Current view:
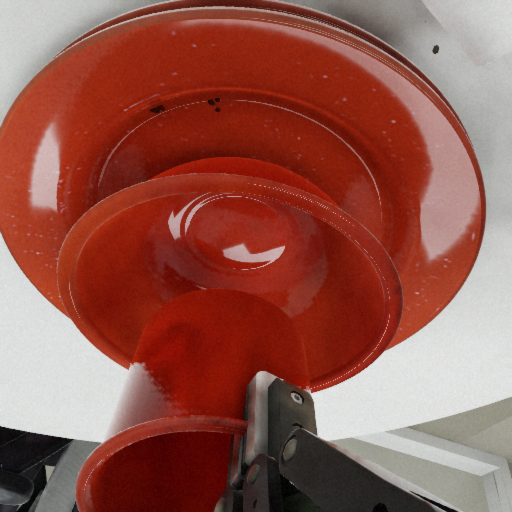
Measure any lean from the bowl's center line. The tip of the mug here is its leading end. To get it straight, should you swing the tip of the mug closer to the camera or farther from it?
closer
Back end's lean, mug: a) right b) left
a
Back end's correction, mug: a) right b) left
b
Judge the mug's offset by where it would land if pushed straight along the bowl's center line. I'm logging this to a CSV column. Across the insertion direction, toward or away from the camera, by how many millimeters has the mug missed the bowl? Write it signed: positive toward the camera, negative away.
-11.6
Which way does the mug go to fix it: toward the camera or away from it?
Toward the camera, 11.6 mm.
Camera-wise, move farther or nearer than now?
Nearer
